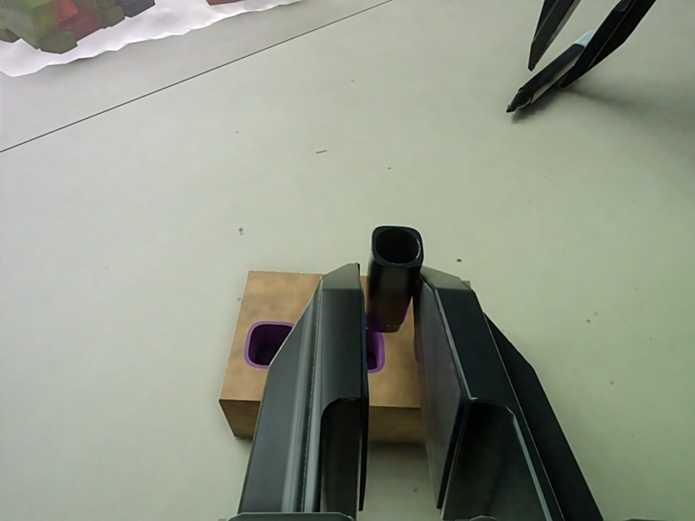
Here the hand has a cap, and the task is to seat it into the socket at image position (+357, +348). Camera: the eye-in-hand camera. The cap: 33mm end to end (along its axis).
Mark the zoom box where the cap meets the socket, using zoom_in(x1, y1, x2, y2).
zoom_in(260, 190, 470, 400)
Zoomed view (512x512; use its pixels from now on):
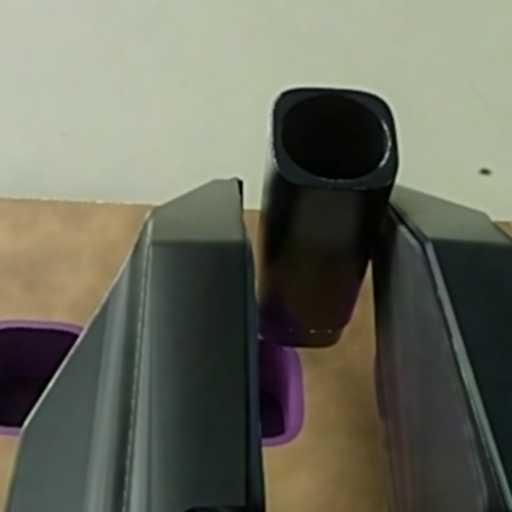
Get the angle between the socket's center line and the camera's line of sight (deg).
30°
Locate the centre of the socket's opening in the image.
(237, 385)
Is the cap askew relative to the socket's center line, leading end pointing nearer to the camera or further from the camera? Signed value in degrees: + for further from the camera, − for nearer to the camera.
+7
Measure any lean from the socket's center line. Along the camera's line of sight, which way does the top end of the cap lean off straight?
Toward the camera
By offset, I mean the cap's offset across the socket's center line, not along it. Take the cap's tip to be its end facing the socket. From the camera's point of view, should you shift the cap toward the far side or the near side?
The near side
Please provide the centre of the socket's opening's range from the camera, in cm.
12.1 cm
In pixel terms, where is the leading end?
(298, 310)
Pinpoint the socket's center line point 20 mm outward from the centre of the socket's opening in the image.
(249, 283)
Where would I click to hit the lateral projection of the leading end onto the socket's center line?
(241, 349)
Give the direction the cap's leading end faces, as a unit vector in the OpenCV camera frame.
[-0.03, 0.56, 0.83]
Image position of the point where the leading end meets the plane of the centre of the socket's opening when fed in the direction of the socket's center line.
(291, 347)
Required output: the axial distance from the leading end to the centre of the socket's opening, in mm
7.7 mm
